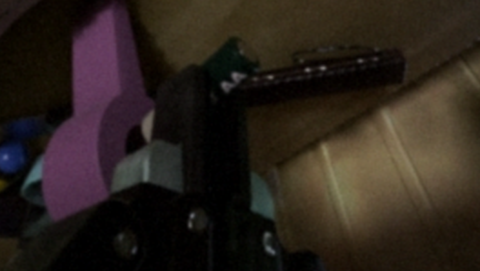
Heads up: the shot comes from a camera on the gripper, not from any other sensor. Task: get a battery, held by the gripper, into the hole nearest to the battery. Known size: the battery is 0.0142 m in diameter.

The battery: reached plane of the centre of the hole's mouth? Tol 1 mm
No
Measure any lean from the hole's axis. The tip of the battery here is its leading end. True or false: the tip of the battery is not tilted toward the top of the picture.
True
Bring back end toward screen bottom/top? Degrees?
Toward screen bottom, 14.8°
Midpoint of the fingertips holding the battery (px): (200, 88)
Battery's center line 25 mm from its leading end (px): (197, 95)
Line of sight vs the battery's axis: 50.3°
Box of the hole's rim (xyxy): [125, 124, 159, 178]
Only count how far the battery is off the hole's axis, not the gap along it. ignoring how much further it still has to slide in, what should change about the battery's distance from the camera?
make it farther
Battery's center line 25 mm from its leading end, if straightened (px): (207, 112)
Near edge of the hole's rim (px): (126, 157)
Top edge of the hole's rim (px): (136, 124)
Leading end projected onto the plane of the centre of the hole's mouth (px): (135, 142)
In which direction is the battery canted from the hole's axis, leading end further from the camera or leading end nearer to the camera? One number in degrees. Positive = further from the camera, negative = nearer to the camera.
3.6
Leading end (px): (153, 135)
